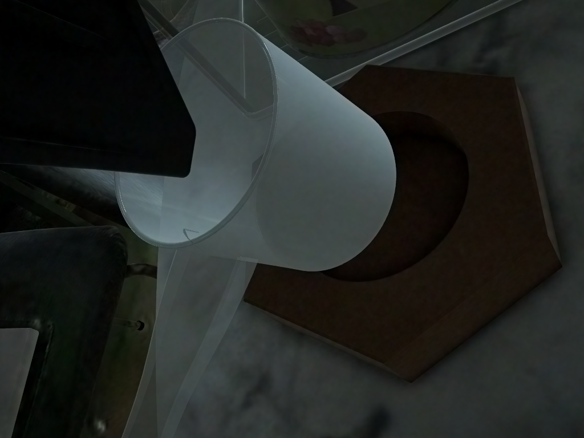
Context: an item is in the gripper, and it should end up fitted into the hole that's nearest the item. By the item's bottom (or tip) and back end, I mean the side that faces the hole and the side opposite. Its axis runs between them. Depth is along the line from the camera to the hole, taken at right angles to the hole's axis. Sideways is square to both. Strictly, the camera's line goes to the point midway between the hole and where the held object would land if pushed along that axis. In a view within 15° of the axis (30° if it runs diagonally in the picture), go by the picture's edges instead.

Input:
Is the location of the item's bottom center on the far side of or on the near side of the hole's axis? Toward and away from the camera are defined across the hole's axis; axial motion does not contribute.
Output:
far side
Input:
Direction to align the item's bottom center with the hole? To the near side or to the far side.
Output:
near side
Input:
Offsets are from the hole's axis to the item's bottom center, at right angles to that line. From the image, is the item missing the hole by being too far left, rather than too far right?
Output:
Yes
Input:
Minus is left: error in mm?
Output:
-9 mm
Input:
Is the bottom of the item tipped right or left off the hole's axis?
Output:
right
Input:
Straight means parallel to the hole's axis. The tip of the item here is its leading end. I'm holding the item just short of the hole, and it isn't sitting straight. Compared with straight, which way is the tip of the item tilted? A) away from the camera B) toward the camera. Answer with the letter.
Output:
A
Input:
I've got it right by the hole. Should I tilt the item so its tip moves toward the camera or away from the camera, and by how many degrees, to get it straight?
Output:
Tip toward the camera, 8°
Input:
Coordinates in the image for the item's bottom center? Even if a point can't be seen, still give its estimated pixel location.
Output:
(322, 188)
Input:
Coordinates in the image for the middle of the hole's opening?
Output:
(372, 191)
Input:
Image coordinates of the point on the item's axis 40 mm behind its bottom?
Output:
(216, 142)
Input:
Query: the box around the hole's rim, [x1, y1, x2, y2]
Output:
[290, 111, 468, 281]
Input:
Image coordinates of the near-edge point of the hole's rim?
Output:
(430, 252)
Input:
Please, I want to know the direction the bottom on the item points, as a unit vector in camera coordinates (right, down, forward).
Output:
[0.59, 0.20, 0.78]
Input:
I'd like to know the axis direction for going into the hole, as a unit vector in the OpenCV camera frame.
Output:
[0.50, 0.44, 0.74]
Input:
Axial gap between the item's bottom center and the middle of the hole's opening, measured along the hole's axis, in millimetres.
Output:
6 mm
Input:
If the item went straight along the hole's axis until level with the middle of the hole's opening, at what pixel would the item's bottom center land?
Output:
(333, 199)
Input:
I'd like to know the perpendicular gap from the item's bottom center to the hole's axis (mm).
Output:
11 mm
